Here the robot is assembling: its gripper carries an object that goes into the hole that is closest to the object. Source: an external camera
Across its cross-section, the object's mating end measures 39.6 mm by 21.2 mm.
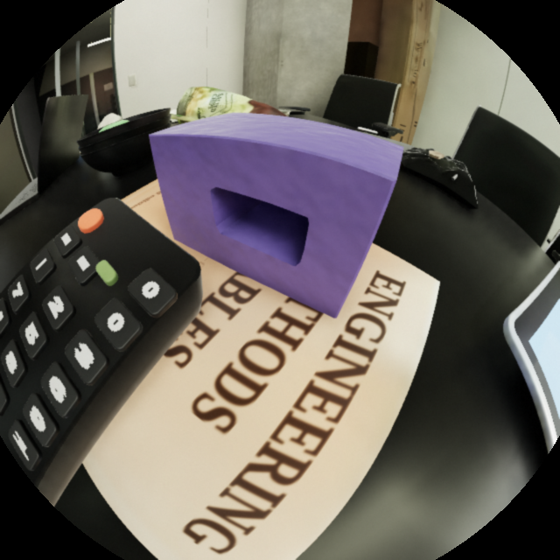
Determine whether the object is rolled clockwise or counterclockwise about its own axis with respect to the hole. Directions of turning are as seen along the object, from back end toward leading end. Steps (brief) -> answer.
Across its leading end, its midline runs from [122, 216] to [206, 287]
Matched to the hole, that would run from [126, 227] to [204, 275]
So it's rolled about 13° clockwise
Answer: clockwise

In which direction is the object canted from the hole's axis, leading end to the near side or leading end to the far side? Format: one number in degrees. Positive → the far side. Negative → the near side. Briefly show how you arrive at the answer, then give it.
If it were straight, the object would be seen about 72° from end-on
It's seen about 72° from end-on
Its back end leans 72 - 72 = 0°
Answer: 0

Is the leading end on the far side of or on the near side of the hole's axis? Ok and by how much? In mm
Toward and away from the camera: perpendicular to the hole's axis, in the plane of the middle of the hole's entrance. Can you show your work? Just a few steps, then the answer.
Leading end at [156, 246], hole at [253, 225]
Gap along the axis ≈ 33.6 mm
Pushed straight in, it lands at [236, 192]
Its miss has a component of 5.3 px to the near side
Scale that way ≈ 1.93 px/mm
Offset = 5.3 / 1.93 = 2.7 mm
Answer: near side, 2.7 mm

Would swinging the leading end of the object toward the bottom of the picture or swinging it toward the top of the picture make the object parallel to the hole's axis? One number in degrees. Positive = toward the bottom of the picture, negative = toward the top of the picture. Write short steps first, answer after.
Leading end at [156, 246]
30 mm back along its center line: [71, 327]
If it were straight, that would be at [70, 326]
The difference has a component of 1.2 px toward the bottom of the picture
At about 4.27 px/mm, that's 1.2 / 4.27 = 0.3 mm
Its back end leans asin(0.3 / 30) = 1° that way, so its leading end points toward the top of the picture
Answer: 1

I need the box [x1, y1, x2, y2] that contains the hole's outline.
[211, 188, 308, 263]

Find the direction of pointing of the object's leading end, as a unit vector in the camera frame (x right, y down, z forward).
[0.51, -0.64, 0.57]

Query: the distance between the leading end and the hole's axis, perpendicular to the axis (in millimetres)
13.5 mm
